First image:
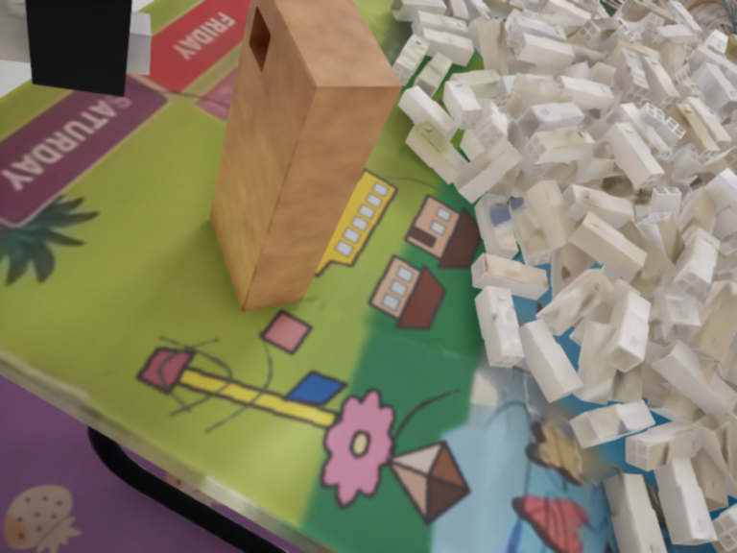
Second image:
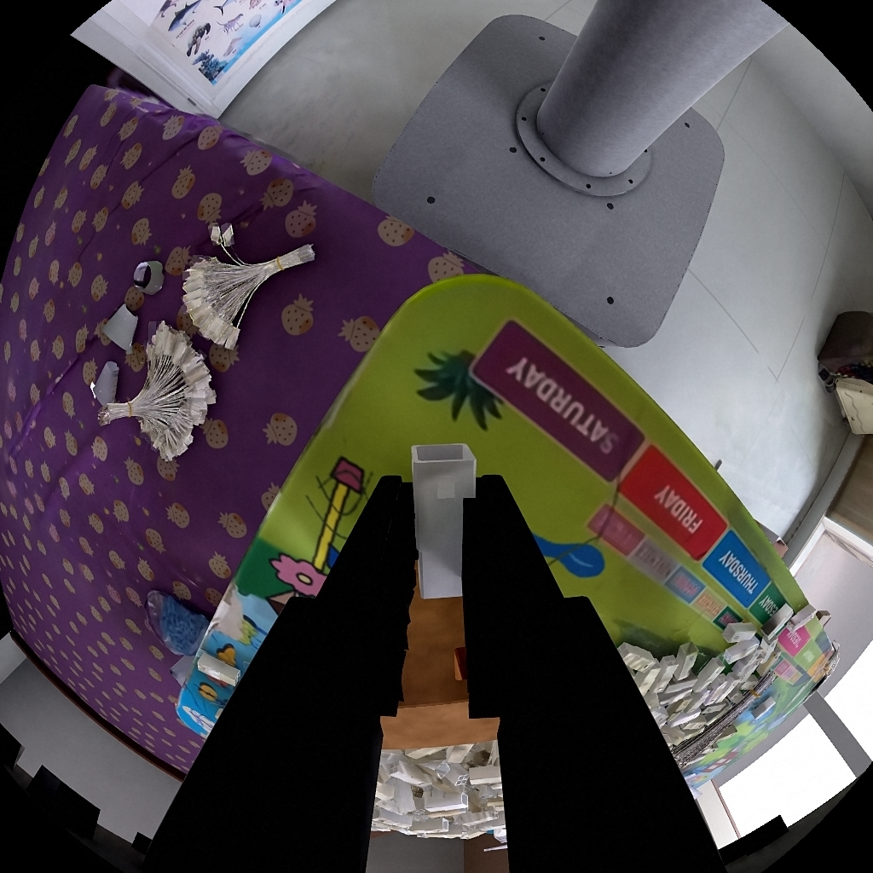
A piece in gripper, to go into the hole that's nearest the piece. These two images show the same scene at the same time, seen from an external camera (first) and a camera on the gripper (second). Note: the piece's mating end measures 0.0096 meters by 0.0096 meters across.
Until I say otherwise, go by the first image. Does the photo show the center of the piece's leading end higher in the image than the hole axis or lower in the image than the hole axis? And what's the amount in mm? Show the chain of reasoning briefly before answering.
Leading end at (149, 45), hole at (259, 39)
Gap along the axis ≈ 24.2 mm
Pushed straight in, it lands at (264, 47)
Its miss has a component of 8.0 px down in the image
Scale that way ≈ 4.86 px/mm
Offset = 8.0 / 4.86 = 1.6 mm
Answer: 1.6 mm lower
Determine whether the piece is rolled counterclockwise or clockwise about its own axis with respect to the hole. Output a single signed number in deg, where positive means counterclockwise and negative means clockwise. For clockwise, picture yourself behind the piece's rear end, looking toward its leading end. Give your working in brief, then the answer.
Across its leading end, its midline runs from (148, 64) to (150, 24)
Matched to the hole, that would run from (148, 62) to (150, 25)
So it's rolled about 6° counterclockwise
Answer: 6
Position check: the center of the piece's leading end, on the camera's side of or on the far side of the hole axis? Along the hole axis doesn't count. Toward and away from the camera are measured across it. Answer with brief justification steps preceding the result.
The first image: leading end at (149, 45), hole at (259, 39)
The second image: leading end at (442, 583), hole at (477, 660)
Let g be the gap along the axis, d the offset away from the first image's camera, and s the offset downward in the first image
s ≈ 1.7 mm
In the first image it looks 21.8 mm out along the axis: 0.94 g + 0.35 d = 21.8
In the second image it looks -3.2 mm across the axis (right is positive): 0.84 d - 0.54 s = -3.2
Solving: g = 24.2 mm, d = -2.7 mm
Answer: Camera's side
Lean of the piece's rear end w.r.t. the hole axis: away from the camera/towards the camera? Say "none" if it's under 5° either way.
Away
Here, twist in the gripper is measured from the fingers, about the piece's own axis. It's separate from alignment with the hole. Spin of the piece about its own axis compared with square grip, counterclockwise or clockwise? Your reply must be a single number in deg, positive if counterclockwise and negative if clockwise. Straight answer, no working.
7
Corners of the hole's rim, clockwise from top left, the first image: (256, 4), (271, 35), (262, 73), (248, 43)
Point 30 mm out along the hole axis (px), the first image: (115, 35)
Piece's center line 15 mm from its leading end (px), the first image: (65, 32)
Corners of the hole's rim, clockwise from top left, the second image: (454, 648), (497, 641), (502, 673), (455, 680)
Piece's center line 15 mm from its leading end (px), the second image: (442, 513)
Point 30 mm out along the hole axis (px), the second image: (453, 554)
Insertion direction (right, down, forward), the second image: [0.20, 0.95, 0.24]
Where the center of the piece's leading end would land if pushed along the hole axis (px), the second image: (463, 663)
